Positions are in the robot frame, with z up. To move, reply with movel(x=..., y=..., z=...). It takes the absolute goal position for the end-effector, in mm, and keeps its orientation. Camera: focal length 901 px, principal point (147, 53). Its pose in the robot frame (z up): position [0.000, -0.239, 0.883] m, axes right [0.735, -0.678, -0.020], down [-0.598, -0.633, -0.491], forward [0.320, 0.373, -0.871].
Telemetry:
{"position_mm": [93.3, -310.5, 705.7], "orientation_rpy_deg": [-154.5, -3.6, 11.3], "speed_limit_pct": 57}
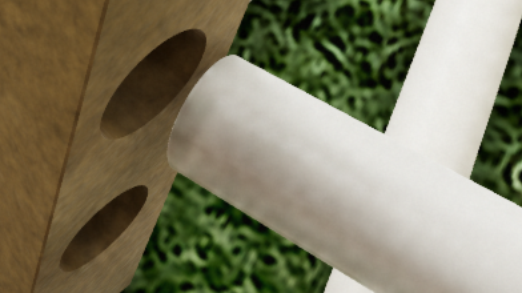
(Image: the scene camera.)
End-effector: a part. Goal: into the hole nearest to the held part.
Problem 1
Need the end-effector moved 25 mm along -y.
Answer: movel(x=93.3, y=-335.5, z=705.7)
